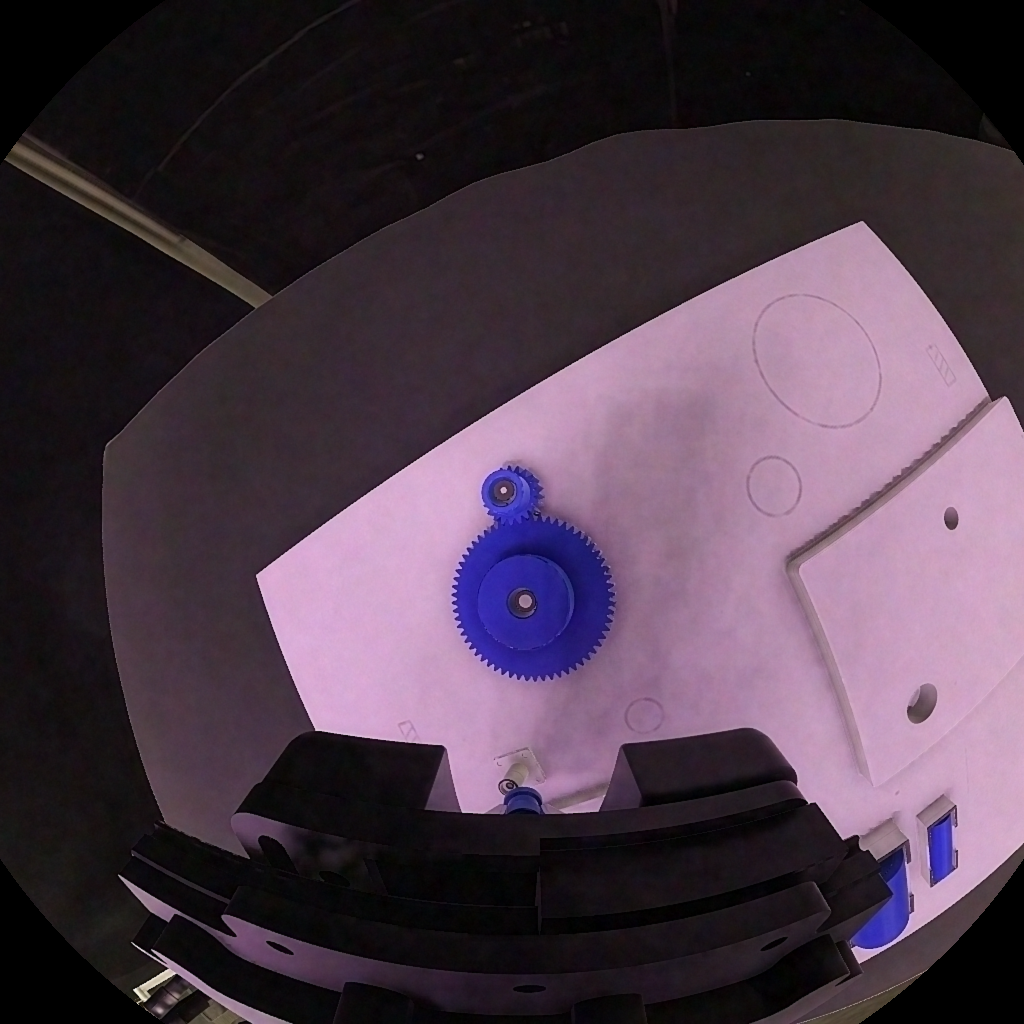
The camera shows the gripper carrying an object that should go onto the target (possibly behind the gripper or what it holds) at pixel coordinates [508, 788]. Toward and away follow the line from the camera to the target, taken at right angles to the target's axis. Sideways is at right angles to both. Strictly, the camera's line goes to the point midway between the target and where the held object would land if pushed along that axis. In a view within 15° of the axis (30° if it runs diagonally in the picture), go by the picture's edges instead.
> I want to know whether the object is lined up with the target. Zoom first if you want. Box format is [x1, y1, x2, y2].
[470, 750, 570, 850]
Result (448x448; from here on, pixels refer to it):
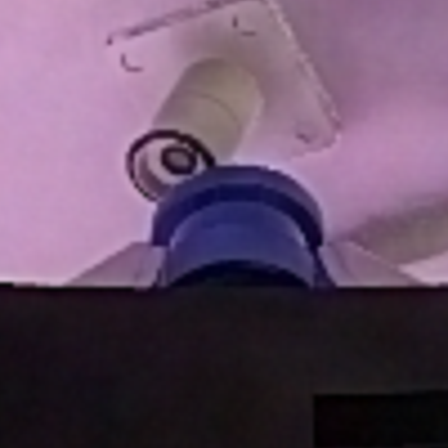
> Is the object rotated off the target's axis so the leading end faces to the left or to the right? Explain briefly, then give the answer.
Leading end at (237, 230)
10 mm back along its center line: (238, 293)
If it were straight, that would be at (204, 290)
The difference has a component of 30.4 px to the right
At about 12.26 px/mm, that's 30.4 / 12.26 = 2.5 mm
Its tail end leans asin(2.5 / 10) = 14° that way, so its leading end points to the left
Answer: Left
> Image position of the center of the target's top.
(170, 172)
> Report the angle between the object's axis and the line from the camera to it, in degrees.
33
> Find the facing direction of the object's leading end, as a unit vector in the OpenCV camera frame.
[0.02, 0.09, 1.00]
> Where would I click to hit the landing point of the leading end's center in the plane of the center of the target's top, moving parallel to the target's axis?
(247, 212)
